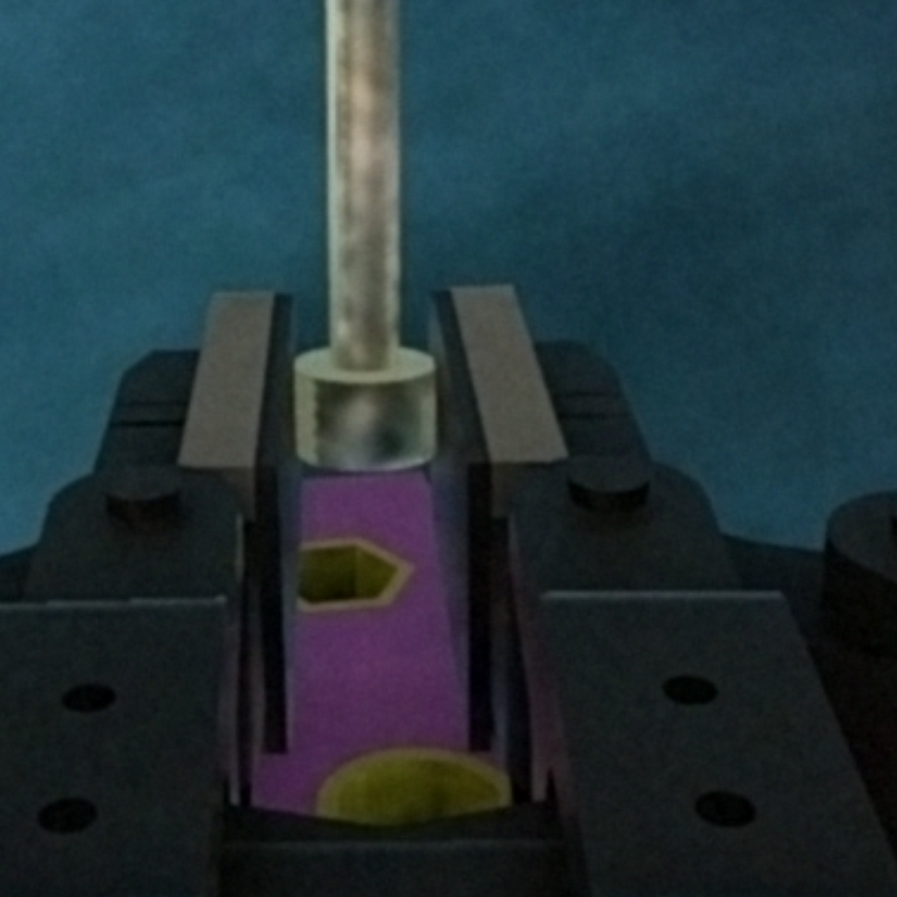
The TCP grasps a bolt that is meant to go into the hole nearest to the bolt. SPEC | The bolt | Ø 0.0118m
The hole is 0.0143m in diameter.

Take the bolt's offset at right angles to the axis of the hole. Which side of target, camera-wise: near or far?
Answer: Far.
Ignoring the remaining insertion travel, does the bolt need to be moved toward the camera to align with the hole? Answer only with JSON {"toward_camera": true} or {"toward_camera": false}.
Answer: {"toward_camera": true}
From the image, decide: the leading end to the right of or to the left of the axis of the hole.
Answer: left
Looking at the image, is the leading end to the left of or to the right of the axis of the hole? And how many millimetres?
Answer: left, 5 mm
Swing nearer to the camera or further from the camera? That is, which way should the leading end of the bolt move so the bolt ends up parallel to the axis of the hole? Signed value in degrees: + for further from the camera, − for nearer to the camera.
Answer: 6
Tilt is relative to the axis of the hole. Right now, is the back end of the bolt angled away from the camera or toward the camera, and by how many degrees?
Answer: Away from the camera, 6 degrees
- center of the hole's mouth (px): (420, 806)
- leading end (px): (365, 450)
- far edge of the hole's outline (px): (419, 758)
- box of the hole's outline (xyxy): [336, 759, 504, 858]
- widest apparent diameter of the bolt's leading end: 143 px
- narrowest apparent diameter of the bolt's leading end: 43 px
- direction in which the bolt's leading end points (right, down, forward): [0.02, 0.98, 0.20]
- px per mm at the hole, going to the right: 11.7
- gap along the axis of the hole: 31 mm
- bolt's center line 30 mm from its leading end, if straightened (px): (363, 98)
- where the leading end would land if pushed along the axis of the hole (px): (366, 771)
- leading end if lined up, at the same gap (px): (422, 476)
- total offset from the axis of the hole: 7 mm
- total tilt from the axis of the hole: 6°
